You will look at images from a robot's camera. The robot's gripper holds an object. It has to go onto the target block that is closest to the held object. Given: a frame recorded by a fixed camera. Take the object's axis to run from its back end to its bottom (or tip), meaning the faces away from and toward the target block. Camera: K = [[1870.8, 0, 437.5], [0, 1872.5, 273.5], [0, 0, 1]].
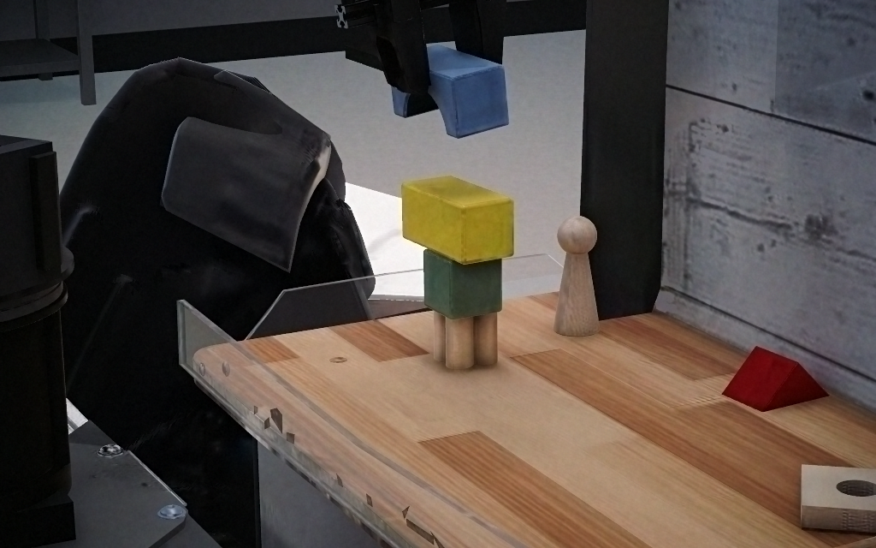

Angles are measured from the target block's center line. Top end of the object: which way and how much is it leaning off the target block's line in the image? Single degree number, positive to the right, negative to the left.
-5.0°
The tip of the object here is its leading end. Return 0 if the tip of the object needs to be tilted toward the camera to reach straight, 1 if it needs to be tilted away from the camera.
0
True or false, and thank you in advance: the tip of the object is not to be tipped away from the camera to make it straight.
True
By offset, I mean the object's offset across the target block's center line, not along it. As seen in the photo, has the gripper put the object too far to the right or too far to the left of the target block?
It has put it too far to the left.
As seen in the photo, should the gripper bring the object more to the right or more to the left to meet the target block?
It should bring it more to the right.
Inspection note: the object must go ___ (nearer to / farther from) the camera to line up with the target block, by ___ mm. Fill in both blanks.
Nearer to, 7 mm
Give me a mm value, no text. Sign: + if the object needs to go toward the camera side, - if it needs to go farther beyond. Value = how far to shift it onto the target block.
7
